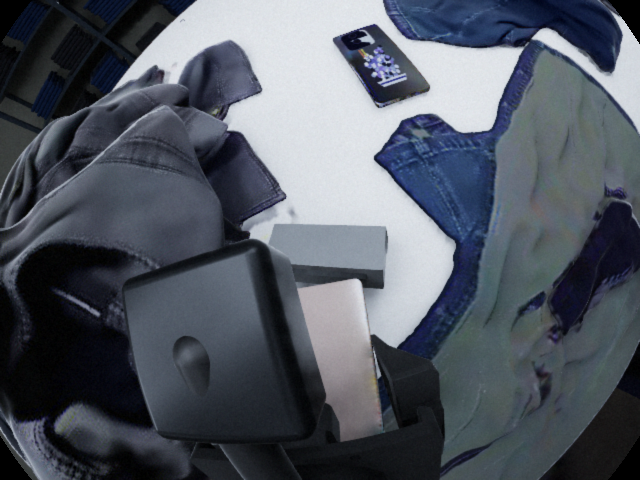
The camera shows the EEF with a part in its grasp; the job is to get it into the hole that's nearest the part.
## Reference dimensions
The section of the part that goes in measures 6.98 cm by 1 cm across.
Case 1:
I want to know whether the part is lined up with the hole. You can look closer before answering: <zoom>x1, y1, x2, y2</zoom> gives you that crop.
<zoom>210, 210, 400, 400</zoom>
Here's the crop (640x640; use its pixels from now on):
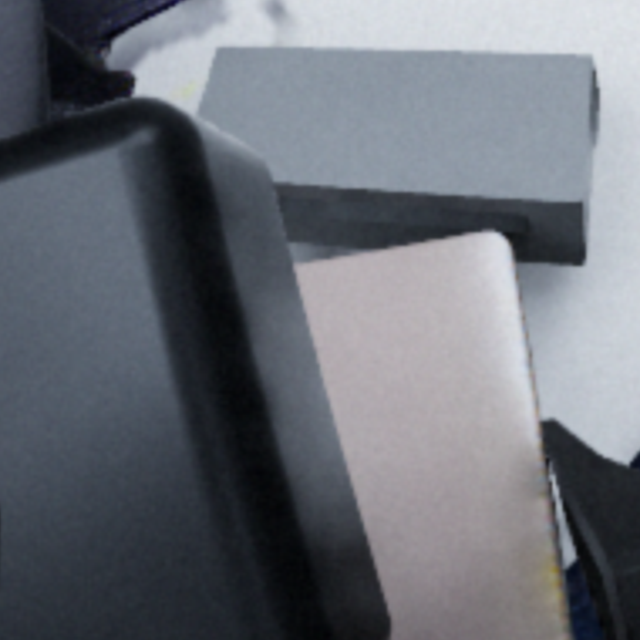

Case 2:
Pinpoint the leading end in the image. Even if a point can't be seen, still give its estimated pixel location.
(365, 258)

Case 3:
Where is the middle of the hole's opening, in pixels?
(383, 213)

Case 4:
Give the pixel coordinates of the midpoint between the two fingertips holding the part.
(380, 485)

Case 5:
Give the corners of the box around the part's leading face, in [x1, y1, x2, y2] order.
[228, 225, 503, 285]

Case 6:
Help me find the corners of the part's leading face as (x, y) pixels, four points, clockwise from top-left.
(228, 272), (499, 225), (503, 241), (243, 285)

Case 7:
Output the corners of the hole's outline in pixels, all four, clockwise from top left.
(241, 193), (528, 214), (531, 233), (257, 211)

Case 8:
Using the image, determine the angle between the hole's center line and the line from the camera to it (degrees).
69 degrees

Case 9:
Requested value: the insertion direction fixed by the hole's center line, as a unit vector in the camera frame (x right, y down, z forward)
[0.18, -0.86, 0.47]

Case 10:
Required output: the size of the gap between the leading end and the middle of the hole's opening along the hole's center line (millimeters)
12.5 mm

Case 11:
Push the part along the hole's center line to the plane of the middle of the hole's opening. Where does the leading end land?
(374, 210)

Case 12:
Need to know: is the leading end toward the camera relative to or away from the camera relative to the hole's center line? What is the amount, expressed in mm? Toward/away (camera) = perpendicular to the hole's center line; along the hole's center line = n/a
Unclear from this view: somewhere between 10.0 mm toward and 0.0 mm. I'd look again from closer, or from another side.

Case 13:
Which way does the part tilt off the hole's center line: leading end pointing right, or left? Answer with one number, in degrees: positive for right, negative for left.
-15

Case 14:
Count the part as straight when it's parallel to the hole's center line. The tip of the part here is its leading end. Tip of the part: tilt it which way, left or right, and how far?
15° to the right

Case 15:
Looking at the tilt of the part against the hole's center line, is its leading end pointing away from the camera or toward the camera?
away
